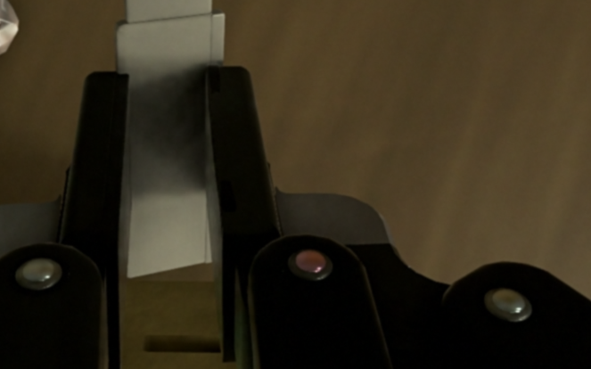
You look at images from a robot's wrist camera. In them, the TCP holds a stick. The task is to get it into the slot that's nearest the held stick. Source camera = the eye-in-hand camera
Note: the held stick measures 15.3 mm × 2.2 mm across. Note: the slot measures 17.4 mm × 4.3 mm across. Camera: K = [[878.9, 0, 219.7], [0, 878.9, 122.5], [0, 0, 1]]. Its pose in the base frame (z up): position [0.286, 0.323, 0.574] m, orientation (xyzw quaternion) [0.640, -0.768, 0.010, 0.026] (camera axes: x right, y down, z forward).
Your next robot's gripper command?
Roll the stick 17.2 degrees clockwise, as seen from its tail end. Move the stick 4.3 mm right. Then slide it straight in.
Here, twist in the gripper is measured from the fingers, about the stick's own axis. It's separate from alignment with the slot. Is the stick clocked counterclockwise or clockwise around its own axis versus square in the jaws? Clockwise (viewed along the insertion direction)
counterclockwise
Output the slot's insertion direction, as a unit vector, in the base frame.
[-0.86, 0.18, -0.48]
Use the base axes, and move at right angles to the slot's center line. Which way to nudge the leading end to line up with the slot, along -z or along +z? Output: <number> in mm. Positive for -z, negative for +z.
0.3
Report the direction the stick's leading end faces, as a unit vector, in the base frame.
[-0.86, 0.16, -0.49]
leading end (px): [169, 266]
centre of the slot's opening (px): [193, 344]
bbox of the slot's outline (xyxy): [142, 335, 244, 353]
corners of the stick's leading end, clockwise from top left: [121, 272], [212, 253], [216, 261], [125, 280]
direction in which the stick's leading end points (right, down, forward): [-0.03, 0.86, 0.51]
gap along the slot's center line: 17.1 mm
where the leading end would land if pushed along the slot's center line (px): [168, 345]
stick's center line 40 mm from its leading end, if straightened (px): [174, 40]
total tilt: 1.1 degrees
